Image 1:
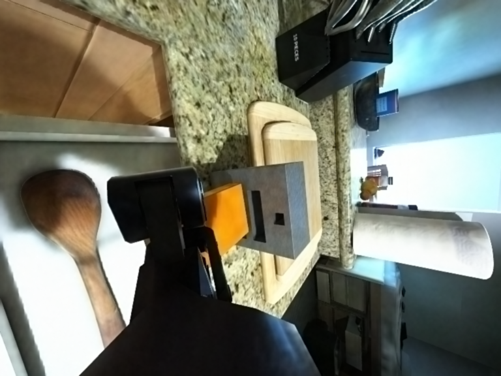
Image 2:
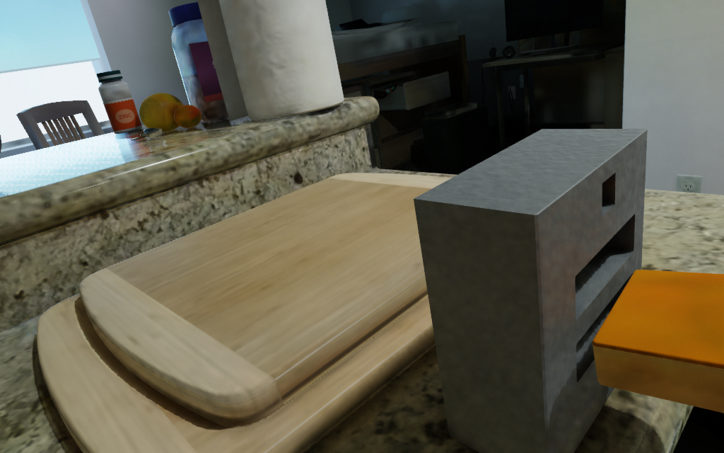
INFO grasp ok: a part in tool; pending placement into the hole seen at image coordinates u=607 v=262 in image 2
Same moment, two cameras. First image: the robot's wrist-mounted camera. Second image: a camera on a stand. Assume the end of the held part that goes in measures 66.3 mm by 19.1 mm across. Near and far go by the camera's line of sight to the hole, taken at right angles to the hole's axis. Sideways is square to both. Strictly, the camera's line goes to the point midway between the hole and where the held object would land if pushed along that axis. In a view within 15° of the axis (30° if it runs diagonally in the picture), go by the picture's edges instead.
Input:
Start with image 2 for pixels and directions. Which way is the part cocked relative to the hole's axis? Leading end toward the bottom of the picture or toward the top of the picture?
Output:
Down

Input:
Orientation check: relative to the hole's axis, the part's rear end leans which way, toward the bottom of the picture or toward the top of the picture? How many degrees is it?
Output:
9° up

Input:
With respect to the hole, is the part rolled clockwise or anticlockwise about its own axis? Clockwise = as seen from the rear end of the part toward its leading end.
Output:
Clockwise

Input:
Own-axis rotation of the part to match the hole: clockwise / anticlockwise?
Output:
Anticlockwise

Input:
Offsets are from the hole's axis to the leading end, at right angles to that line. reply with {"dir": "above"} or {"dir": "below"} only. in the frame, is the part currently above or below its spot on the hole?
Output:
{"dir": "below"}
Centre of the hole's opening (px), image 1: (256,216)
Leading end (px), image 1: (239,207)
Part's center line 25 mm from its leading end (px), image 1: (227,215)
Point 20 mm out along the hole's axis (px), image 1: (246,221)
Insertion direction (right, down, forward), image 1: [0.61, -0.18, 0.77]
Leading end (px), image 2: (617,320)
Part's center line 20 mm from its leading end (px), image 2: (672,327)
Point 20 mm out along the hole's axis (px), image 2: (660,272)
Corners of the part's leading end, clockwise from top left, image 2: (634,268), (639,305), (595,384), (588,341)
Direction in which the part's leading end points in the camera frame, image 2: [-0.71, 0.00, 0.70]
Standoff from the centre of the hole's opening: 8.5 mm
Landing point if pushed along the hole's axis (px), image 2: (596,315)
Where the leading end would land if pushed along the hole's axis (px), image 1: (243,206)

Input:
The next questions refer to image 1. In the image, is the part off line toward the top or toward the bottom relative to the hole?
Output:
Toward the top

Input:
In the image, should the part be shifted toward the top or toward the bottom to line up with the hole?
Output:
Toward the bottom
